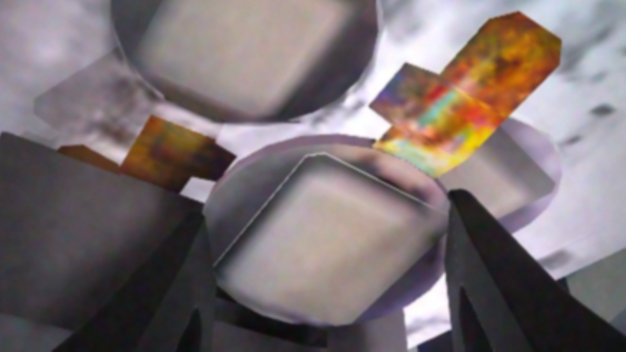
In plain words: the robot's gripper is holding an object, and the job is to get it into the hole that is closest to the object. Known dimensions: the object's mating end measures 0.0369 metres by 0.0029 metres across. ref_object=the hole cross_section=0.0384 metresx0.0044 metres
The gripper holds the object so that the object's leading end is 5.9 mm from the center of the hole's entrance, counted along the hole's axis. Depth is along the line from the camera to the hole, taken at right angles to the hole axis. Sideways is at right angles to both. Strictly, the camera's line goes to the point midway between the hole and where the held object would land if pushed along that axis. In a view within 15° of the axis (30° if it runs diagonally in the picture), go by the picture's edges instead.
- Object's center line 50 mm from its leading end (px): (437, 122)
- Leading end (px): (266, 310)
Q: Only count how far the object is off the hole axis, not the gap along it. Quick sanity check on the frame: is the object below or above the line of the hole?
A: Below
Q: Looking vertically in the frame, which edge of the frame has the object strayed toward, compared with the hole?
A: The bottom edge
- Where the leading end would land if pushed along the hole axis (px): (249, 325)
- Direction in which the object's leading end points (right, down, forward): [-0.55, 0.68, 0.48]
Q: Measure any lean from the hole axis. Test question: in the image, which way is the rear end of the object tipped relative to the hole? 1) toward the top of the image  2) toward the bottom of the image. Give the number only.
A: 1
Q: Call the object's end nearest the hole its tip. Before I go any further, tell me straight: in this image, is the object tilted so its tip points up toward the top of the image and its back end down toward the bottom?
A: No
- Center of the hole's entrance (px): (238, 315)
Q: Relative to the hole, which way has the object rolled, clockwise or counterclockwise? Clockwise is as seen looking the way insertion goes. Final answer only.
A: Clockwise
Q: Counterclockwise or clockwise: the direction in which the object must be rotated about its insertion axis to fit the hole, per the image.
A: counterclockwise
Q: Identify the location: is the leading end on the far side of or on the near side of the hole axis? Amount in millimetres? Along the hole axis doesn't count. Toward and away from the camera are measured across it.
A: Far side, 0.4 mm
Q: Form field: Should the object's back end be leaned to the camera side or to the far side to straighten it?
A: The back end should be leaned 3° to the camera side.
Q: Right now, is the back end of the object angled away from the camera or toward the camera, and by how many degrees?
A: Away from the camera, 3 degrees
